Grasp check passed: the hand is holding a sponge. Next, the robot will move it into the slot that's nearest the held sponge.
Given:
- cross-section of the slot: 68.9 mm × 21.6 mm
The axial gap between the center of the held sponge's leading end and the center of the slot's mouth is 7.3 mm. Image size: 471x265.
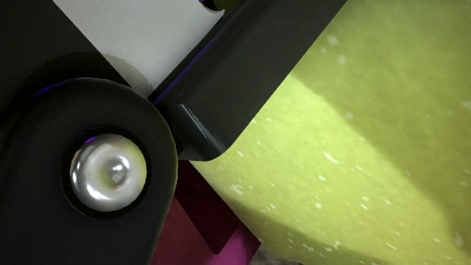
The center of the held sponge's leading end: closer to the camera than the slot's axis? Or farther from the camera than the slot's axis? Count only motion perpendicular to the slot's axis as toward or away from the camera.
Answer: farther

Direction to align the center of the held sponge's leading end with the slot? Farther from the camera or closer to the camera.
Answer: closer

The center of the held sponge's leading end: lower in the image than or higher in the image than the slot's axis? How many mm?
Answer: lower, 1.8 mm

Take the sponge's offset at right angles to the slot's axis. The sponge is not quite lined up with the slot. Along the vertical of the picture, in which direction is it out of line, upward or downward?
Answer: Downward

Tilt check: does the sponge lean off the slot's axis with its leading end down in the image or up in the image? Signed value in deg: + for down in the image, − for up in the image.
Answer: 1

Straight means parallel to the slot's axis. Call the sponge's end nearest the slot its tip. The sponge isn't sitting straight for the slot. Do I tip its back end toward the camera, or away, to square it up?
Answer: Away

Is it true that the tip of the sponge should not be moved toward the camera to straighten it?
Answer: No

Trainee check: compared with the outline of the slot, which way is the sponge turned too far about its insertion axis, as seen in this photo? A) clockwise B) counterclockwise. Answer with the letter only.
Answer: B

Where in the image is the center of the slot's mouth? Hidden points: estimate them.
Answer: [176, 128]

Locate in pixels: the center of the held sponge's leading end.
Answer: [216, 135]

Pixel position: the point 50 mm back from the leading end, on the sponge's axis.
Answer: [391, 129]

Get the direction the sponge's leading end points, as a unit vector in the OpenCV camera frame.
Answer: [-0.58, 0.02, 0.81]

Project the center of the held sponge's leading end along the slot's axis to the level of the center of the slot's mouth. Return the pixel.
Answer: [194, 135]

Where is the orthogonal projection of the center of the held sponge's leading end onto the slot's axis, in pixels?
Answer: [198, 128]

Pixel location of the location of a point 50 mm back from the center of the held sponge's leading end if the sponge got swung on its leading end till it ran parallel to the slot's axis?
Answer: [427, 130]
